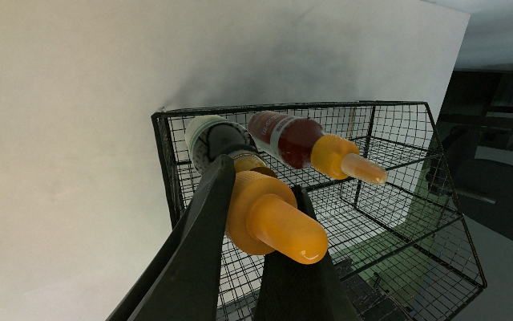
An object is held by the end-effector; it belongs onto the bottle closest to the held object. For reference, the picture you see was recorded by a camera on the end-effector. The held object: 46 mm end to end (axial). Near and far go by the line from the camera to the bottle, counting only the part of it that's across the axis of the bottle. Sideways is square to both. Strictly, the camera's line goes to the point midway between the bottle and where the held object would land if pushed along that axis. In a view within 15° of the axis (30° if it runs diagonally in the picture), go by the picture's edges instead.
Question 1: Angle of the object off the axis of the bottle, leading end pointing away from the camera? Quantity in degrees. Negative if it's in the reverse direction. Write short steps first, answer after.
Leading end at x=246, y=204
30 mm back along its center line: x=281, y=228
If it were straight, that would be at x=278, y=251
The difference has a component of 12.4 px nearer to the camera
At about 2.01 px/mm, that's 12.4 / 2.01 = 6.2 mm
Its tail end leans asin(6.2 / 30) = 12° that way, so its leading end points further from the camera
Answer: 12
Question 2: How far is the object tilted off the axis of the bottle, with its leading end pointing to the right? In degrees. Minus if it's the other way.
-10
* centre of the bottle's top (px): x=257, y=189
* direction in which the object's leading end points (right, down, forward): [-0.43, -0.04, 0.90]
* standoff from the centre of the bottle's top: 9.5 mm
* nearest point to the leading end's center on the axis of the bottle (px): x=265, y=197
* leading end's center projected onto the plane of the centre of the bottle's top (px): x=239, y=195
